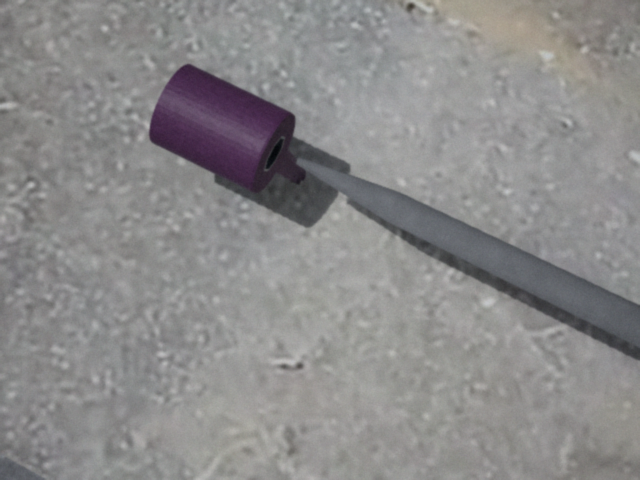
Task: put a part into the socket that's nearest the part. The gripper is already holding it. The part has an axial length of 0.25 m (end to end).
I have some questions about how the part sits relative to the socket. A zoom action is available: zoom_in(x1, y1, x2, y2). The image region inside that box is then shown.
zoom_in(240, 80, 400, 240)
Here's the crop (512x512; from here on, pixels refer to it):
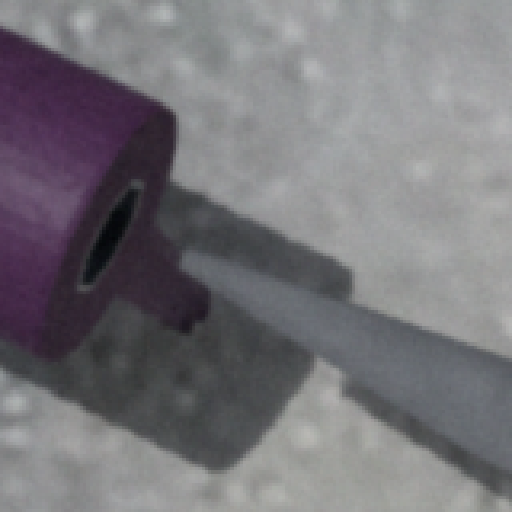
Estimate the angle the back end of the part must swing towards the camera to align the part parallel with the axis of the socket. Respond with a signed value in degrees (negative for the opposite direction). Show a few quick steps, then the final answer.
Leading end at (185, 257)
20 mm back along its center line: (426, 375)
If it were straight, that would be at (426, 374)
The difference has a component of 0.3 px further from the camera
At about 2.22 px/mm, that's 0.3 / 2.22 = 0.1 mm
Its back end leans asin(0.1 / 20) = 0° that way
Answer: 0
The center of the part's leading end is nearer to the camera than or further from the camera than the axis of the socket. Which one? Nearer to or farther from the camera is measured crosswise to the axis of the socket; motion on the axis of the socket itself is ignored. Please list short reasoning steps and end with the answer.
Leading end at (185, 257), socket at (110, 236)
Gap along the axis ≈ 5.2 mm
Pushed straight in, it lands at (123, 227)
Its miss has a component of 7.7 px further from the camera
Scale that way ≈ 3.27 px/mm
Offset = 7.7 / 3.27 = 2.4 mm
Answer: further
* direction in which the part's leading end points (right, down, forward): [-0.88, -0.44, 0.18]
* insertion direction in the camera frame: [-0.88, -0.44, 0.18]
